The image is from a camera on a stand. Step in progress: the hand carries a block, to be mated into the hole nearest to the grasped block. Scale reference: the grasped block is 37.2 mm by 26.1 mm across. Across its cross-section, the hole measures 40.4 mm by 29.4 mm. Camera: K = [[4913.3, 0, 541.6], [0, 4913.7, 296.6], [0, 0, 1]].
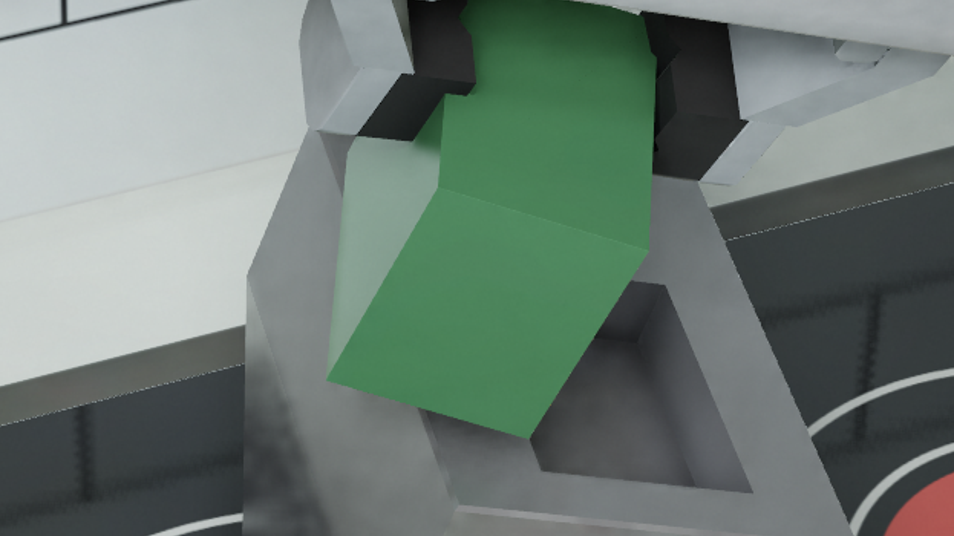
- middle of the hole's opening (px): x=605, y=374
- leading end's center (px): x=436, y=294
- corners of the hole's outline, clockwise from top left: x=460, y=259, x=665, y=284, x=753, y=493, x=541, y=471
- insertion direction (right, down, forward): [-0.35, 0.76, 0.55]
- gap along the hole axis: 10 mm
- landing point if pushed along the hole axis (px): x=408, y=357

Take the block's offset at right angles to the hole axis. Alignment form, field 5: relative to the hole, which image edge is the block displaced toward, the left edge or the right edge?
Left edge

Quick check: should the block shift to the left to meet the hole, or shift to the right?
It should shift to the right.

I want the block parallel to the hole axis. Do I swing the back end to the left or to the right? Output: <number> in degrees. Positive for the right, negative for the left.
-5

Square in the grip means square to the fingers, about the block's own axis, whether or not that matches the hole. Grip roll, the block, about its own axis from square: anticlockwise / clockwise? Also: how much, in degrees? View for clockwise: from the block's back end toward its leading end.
clockwise, 12°

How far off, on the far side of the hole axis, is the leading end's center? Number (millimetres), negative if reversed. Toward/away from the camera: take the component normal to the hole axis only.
-15

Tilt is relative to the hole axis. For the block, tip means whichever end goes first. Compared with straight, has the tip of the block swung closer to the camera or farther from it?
farther

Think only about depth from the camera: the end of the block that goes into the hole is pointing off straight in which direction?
Away from the camera

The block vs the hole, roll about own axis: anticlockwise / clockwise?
clockwise

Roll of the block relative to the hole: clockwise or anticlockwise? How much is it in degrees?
clockwise, 14°

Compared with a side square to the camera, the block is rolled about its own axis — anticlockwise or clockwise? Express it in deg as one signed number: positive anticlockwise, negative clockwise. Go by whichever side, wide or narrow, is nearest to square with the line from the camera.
20
